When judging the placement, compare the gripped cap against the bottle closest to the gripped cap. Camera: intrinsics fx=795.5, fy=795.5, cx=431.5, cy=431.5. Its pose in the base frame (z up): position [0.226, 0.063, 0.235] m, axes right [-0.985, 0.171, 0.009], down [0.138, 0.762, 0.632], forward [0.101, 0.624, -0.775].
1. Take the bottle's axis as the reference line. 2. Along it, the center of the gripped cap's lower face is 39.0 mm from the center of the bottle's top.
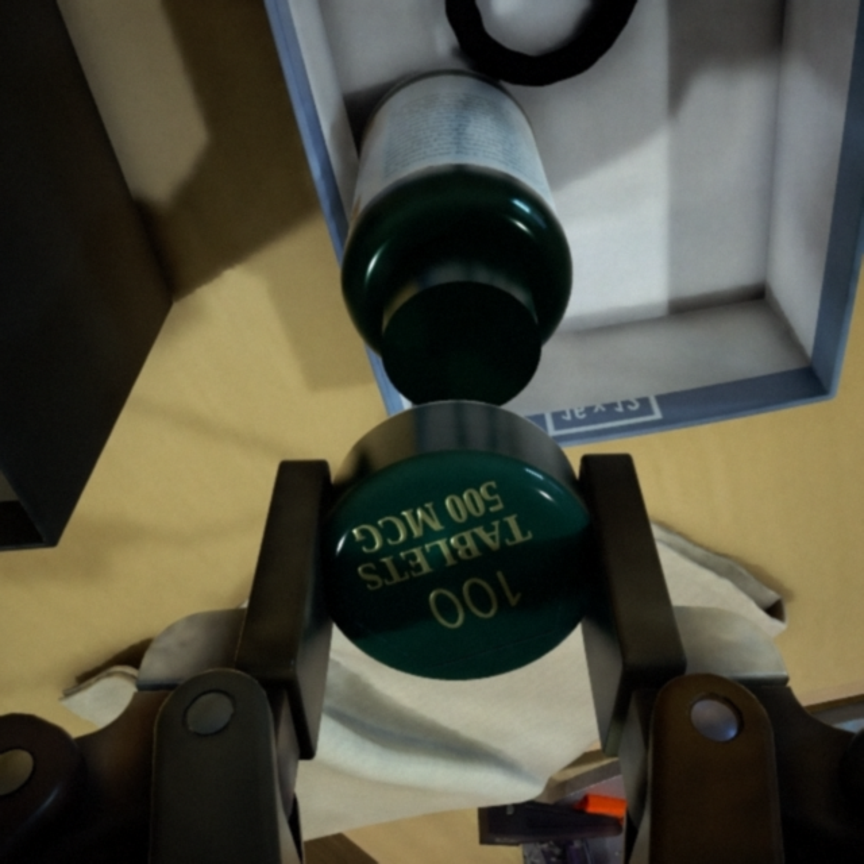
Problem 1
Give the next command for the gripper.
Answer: Tilt the gripped cap's back end 11° further from the camera, pivoting on its leading end. Move the gripped cap 2.6 mm to the right and 3.9 mm nearer to the camera. Then guide it straight on.
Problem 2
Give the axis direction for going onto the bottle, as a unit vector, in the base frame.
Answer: [0.00, 0.00, -1.00]
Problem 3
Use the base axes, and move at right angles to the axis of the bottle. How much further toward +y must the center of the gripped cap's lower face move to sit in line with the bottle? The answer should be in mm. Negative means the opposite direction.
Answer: -3.6
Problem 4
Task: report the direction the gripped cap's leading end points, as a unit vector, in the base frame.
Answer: [0.03, 0.19, -0.98]
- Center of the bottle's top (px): (461,352)
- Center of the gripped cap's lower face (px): (454,510)
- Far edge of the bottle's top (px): (464,416)
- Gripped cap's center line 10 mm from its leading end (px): (456,548)
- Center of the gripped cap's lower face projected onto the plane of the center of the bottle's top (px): (448,369)
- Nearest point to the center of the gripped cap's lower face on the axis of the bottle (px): (470,492)
